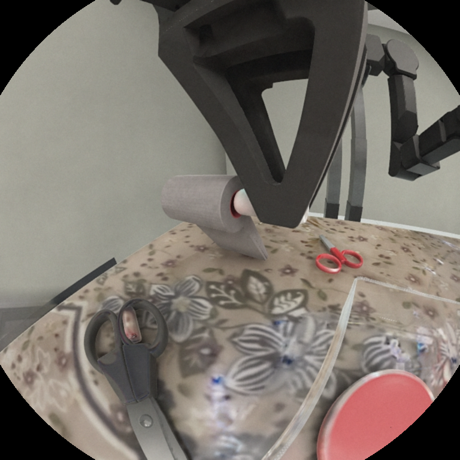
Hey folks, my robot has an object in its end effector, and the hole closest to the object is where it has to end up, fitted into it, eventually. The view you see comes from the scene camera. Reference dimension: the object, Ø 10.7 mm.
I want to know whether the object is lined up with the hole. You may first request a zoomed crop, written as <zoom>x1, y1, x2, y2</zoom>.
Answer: <zoom>180, 150, 280, 250</zoom>
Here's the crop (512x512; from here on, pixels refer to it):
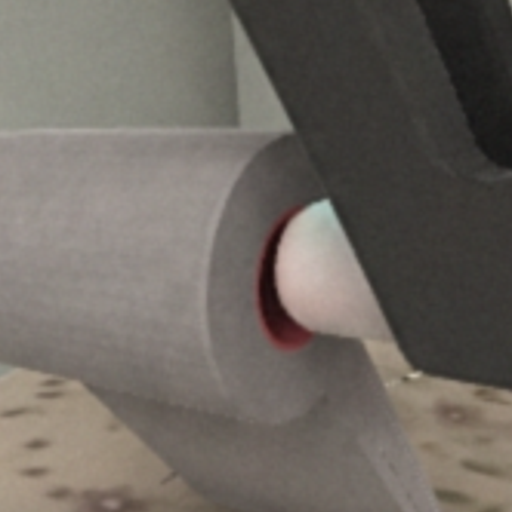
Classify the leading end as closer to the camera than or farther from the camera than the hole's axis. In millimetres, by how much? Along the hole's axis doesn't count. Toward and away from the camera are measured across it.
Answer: 2.7 mm closer
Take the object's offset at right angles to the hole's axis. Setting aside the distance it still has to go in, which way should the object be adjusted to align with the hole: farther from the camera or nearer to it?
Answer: Farther
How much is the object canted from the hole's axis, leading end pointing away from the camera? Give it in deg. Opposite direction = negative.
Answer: 0
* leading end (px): (307, 264)
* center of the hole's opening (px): (297, 278)
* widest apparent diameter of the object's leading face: 129 px
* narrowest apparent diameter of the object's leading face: 69 px
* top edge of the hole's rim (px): (306, 211)
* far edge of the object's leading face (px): (339, 269)
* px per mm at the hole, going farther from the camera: 6.2
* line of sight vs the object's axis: 58 deg
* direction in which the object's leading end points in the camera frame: [-0.81, -0.18, 0.55]
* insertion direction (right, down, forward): [-0.82, -0.18, 0.55]
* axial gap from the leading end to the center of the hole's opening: 2.4 mm
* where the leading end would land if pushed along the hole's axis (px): (282, 261)
